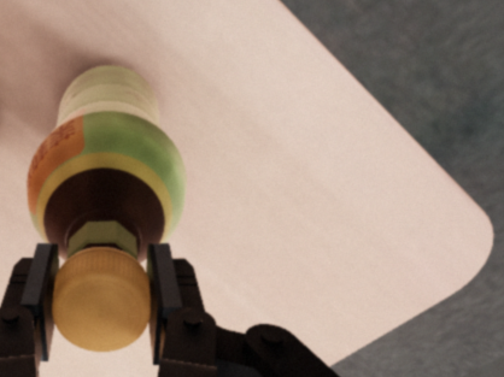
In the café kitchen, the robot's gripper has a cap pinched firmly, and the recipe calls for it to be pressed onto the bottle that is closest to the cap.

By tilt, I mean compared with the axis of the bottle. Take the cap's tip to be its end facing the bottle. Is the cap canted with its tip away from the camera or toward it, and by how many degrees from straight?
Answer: Tip away from the camera, 5°
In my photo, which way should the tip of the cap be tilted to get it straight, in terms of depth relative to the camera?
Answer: Toward the camera
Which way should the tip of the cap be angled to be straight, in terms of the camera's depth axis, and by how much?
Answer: Toward the camera, 5°
